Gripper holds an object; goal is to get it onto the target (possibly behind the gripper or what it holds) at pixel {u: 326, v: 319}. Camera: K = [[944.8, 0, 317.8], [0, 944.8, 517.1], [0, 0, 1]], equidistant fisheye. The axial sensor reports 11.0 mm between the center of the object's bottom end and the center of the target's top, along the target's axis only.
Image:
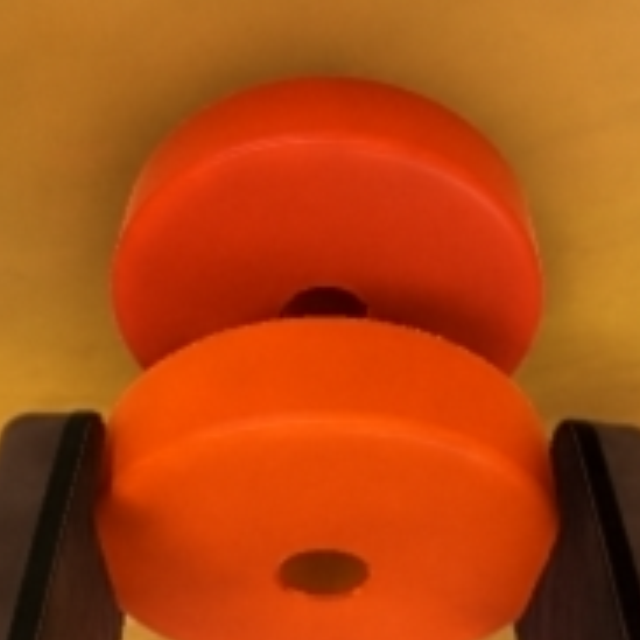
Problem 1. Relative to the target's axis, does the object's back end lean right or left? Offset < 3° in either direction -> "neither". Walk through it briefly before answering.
Leading end at (324, 474)
10 mm back along its center line: (323, 580)
If it were straight, that would be at (321, 580)
The difference has a component of 2.7 px right
At about 13.22 px/mm, that's 2.7 / 13.22 = 0.2 mm
Its back end leans asin(0.2 / 10) = 1° that way, so its leading end points left
Answer: neither
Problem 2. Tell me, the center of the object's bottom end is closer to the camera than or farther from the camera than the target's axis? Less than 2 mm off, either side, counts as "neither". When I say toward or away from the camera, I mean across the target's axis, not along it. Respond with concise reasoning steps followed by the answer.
Leading end at (324, 474), target at (326, 319)
Gap along the axis ≈ 11.0 mm
Pushed straight on, it lands at (327, 374)
Its miss has a component of 54.3 px farther from the camera
Scale that way ≈ 8.05 px/mm
Offset = 54.3 / 8.05 = 6.7 mm
Answer: Farther
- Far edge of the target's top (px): (322, 454)
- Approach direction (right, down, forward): [0.03, -0.83, 0.55]
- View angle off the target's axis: 44°
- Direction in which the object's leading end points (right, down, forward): [0.01, -0.83, 0.56]
